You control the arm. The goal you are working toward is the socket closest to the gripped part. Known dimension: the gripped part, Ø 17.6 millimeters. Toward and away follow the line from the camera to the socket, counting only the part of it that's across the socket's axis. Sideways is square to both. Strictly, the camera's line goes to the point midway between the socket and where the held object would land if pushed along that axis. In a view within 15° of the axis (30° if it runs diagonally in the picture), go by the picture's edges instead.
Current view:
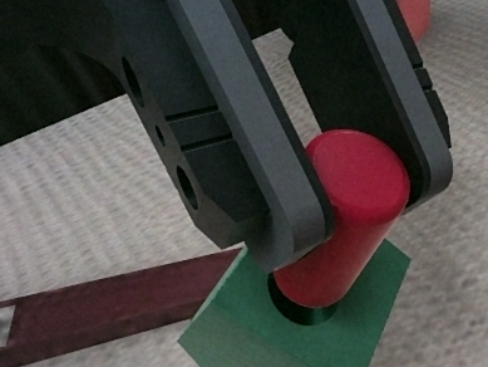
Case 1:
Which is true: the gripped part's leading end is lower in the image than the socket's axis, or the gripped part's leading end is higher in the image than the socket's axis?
Higher

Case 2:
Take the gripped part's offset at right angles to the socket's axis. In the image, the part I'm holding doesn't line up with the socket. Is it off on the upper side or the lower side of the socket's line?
upper

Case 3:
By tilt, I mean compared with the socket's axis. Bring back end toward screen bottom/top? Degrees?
Toward screen bottom, 13.2°

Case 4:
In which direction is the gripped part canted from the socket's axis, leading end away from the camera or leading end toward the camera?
Away

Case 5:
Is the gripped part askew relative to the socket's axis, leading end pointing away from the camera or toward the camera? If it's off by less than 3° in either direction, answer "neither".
Away
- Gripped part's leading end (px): [311, 273]
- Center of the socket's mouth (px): [305, 287]
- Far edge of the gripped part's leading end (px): [338, 252]
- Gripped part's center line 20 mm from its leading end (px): [334, 223]
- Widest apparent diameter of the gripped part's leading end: 79 px
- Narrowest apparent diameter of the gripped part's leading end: 68 px
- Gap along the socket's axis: 0.5 cm
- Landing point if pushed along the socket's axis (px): [301, 280]
